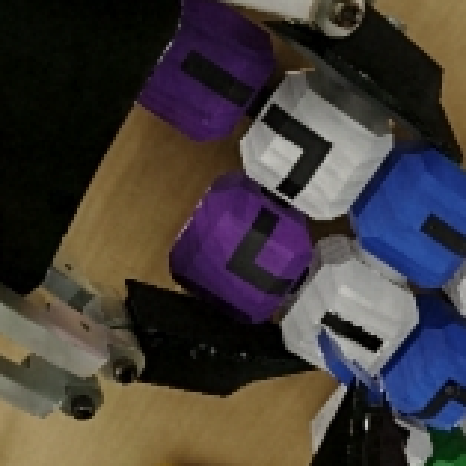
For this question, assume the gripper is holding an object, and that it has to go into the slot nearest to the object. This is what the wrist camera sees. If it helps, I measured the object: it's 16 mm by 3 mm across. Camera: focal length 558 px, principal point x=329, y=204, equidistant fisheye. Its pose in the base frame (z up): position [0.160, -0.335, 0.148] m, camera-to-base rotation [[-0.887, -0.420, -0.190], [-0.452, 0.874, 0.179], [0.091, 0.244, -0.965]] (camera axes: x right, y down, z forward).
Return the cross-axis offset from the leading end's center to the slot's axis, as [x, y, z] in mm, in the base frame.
[-1.3, -4.5, 0.0]

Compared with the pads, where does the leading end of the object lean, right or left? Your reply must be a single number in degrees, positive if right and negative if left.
-15

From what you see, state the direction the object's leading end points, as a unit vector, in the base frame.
[-0.02, 0.18, -0.98]

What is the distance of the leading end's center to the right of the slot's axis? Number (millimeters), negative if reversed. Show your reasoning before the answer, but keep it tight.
Leading end at x=340, y=352, slot at x=352, y=333
Gap along the axis ≈ 3.0 mm
Pushed straight in, it lands at x=339, y=346
Its miss has a component of 16.1 px left
Scale that way ≈ 4.16 px/mm
Offset = 16.1 / 4.16 = 3.9 mm
=> -3.9

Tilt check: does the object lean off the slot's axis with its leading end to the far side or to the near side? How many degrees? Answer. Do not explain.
far side, 9°

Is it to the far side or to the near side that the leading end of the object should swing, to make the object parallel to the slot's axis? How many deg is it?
near side, 9°

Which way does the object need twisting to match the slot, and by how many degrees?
Counterclockwise, 13°

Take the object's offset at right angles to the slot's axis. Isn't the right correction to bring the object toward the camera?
Yes

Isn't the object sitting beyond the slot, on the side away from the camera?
Yes

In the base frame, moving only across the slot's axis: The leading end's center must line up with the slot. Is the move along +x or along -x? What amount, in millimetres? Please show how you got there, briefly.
Move right ≈ 3.9 mm, along [-0.77, -0.64, 0.00]
Move to the far side ≈ -2.6 mm, along [-0.64, 0.77, 0.00]
x: 3.9 × -0.77 + -2.6 × -0.64 = -1.3 mm
=> -x, 1.3 mm

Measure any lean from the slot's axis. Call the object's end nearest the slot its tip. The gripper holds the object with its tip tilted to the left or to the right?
The tip is tilted to the left.

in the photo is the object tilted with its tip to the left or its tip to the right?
left

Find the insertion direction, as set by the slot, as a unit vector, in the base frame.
[0.00, 0.00, -1.00]
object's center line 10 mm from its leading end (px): x=348, y=367
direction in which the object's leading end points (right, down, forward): [-0.15, -0.08, 0.99]
